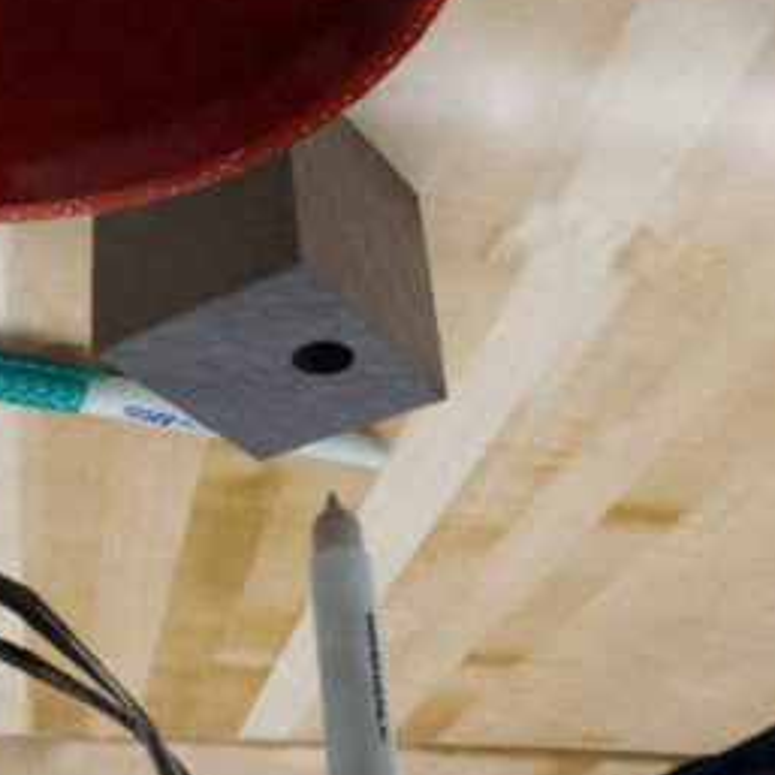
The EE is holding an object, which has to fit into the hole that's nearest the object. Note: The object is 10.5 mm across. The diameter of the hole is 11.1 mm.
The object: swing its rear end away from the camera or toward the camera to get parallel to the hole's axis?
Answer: Away
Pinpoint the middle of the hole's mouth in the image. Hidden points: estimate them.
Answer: [323, 358]
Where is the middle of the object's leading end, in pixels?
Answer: [331, 492]
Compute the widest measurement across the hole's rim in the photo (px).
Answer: 63 px
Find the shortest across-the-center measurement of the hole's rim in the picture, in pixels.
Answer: 34 px
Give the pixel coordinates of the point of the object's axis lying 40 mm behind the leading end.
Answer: [355, 702]
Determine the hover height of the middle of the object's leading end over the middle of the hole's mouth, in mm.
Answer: 27.1 mm
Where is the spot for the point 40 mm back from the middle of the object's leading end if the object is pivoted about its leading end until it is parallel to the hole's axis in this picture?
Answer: [346, 720]
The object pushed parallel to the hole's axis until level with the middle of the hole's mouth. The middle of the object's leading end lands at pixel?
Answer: [321, 359]
